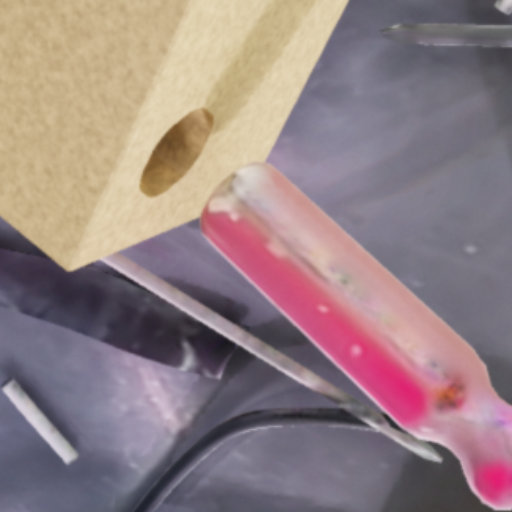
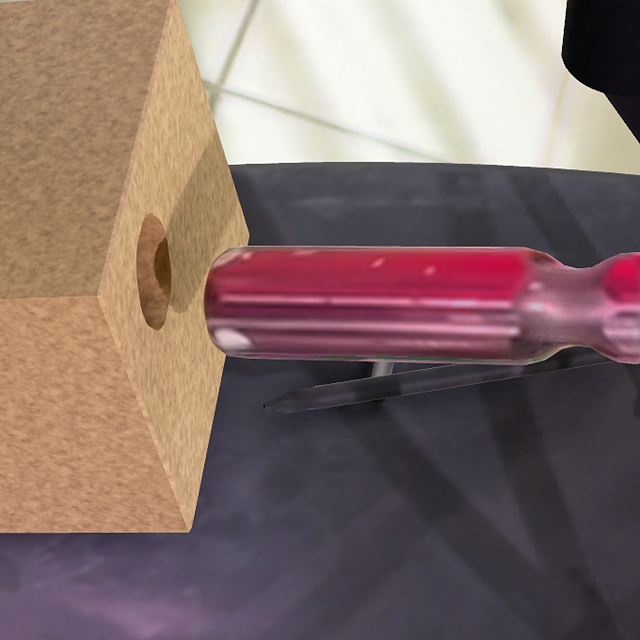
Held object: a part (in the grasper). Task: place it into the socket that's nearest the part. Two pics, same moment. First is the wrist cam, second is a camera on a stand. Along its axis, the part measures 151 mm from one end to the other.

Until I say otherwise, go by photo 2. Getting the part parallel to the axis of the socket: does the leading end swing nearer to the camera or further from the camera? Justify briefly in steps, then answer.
Leading end at [210, 301]
50 mm back along its center line: [541, 306]
If it were straight, that would be at [546, 290]
The difference has a component of 4.2 px nearer to the camera
At about 0.9 px/mm, that's 4.2 / 0.9 = 4.7 mm
Its tail end leans asin(4.7 / 50) = 5° that way, so its leading end points further from the camera
=> nearer
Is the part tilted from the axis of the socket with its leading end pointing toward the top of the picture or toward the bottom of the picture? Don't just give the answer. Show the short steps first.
Leading end at [210, 301]
50 mm back along its center line: [541, 306]
If it were straight, that would be at [546, 290]
The difference has a component of 16.0 px toward the bottom of the picture
At about 7.03 px/mm, that's 16.0 / 7.03 = 2.3 mm
Its tail end leans asin(2.3 / 50) = 3° that way, so its leading end points toward the top of the picture
=> up
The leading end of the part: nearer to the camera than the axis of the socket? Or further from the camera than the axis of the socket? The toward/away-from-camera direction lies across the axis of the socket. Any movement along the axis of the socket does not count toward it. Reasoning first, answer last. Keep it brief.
Photo 2: leading end at [210, 301], socket at [154, 272]
Photo 1: leading end at [223, 187], socket at [177, 152]
Let g be the gap along the axis, d the offset away from photo 2's camera, and s the offset downward in photo 2
s ≈ 4.7 mm
In photo 2 it looks 8.3 mm out along the axis: 0.96 g + 0.29 d = 8.3
In photo 1 it looks 0.0 mm across the axis (down is positive): -0.94 d + 0.33 s = 0.0
Solving: g = 8.1 mm, d = 1.7 mm
=> further
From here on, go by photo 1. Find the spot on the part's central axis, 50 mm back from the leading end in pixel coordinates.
[449, 399]
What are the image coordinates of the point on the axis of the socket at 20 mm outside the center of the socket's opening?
[271, 223]
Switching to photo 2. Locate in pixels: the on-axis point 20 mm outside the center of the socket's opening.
[283, 267]
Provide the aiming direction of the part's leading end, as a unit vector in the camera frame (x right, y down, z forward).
[-0.93, -0.03, 0.37]
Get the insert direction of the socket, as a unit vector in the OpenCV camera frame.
[-0.96, 0.02, 0.29]
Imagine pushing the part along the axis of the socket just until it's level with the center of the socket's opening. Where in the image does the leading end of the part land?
[158, 303]
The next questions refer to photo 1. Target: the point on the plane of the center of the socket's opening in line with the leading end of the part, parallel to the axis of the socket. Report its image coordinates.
[186, 159]
